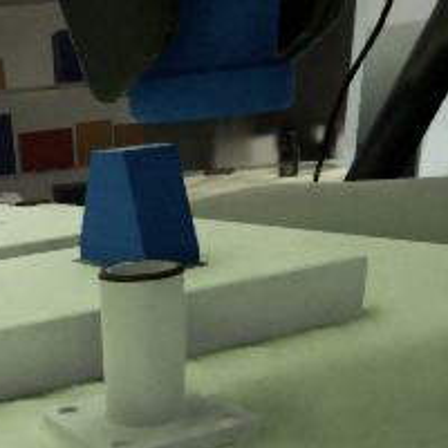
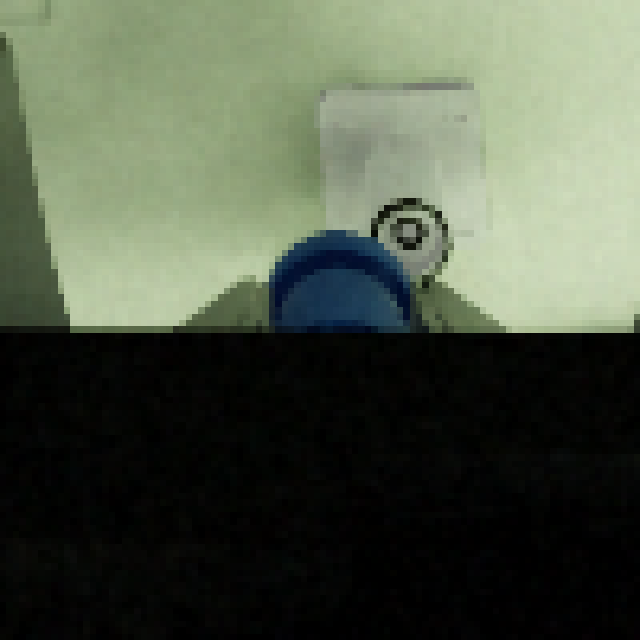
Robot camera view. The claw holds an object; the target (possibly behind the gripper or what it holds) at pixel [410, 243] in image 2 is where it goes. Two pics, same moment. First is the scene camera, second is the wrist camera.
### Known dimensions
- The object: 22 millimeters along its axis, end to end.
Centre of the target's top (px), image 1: (140, 267)
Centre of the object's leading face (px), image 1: (209, 114)
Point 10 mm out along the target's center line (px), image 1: (137, 152)
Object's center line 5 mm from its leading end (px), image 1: (210, 50)
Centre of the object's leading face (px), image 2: (339, 309)
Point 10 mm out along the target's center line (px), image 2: (416, 299)
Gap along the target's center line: 12 mm
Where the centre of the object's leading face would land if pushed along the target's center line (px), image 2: (338, 239)
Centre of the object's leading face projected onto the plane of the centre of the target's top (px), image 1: (208, 256)
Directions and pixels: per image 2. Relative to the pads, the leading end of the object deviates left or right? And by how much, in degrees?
Hard to tell from this view: somewhere between 40° left and 10° right. I'd look again from closer, or from another side.
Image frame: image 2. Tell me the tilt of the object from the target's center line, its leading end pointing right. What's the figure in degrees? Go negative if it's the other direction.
0
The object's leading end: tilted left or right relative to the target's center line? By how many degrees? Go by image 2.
0°
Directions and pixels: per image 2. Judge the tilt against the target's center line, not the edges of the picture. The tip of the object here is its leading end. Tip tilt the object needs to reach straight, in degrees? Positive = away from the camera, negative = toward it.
-2°
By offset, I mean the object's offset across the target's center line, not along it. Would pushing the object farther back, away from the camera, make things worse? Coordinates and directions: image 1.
Yes
